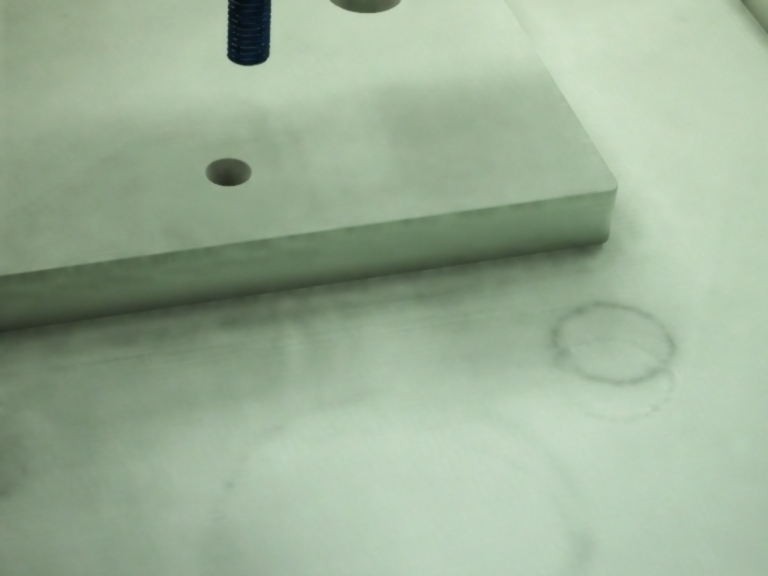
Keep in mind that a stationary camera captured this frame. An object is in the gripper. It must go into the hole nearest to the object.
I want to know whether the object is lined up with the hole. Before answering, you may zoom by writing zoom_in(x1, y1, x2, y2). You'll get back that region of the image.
zoom_in(70, 0, 420, 350)
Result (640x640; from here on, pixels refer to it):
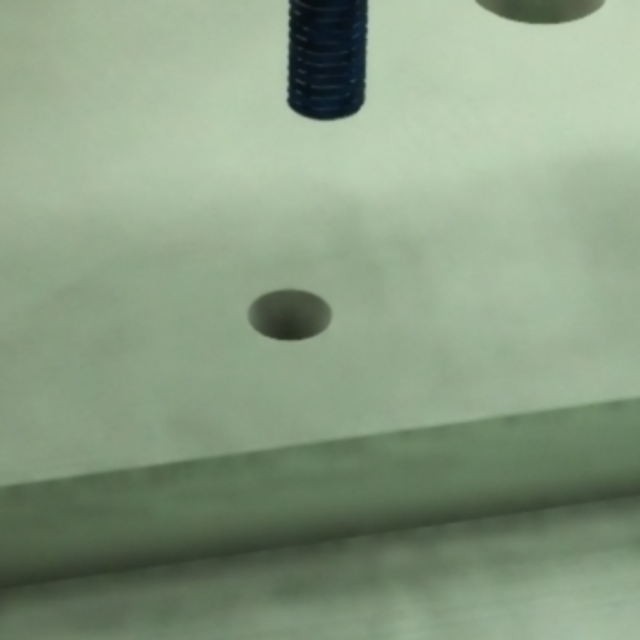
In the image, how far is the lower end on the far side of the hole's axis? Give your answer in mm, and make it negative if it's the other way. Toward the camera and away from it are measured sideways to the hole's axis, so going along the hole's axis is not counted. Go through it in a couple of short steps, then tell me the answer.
Lower end at [326, 103], hole at [289, 314]
Gap along the axis ≈ 27.9 mm
Pushed straight in, it lands at [324, 322]
Its miss has a component of 8.0 px towards the camera
Scale that way ≈ 5.65 px/mm
Offset = 8.0 / 5.65 = 1.4 mm
Final answer: -1.4
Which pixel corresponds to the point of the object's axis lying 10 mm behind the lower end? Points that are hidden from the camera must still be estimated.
[328, 16]
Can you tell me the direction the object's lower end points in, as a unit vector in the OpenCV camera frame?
[-0.07, 0.78, 0.62]
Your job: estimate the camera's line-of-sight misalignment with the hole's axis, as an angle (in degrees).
53
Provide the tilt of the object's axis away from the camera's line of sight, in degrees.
59
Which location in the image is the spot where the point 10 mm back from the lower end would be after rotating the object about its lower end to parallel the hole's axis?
[326, 18]
